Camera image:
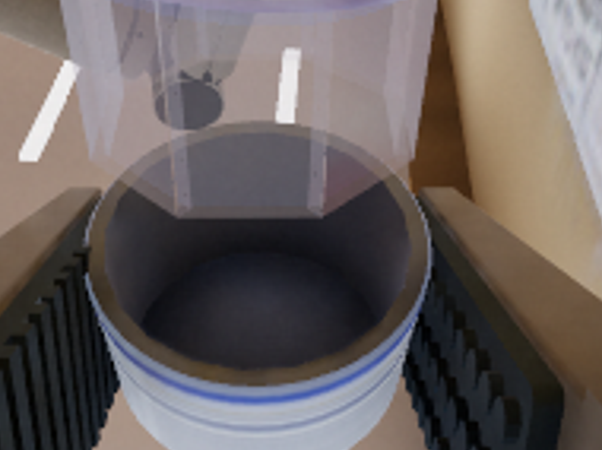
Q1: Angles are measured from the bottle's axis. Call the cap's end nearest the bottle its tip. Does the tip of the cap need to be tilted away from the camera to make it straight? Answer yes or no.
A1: yes
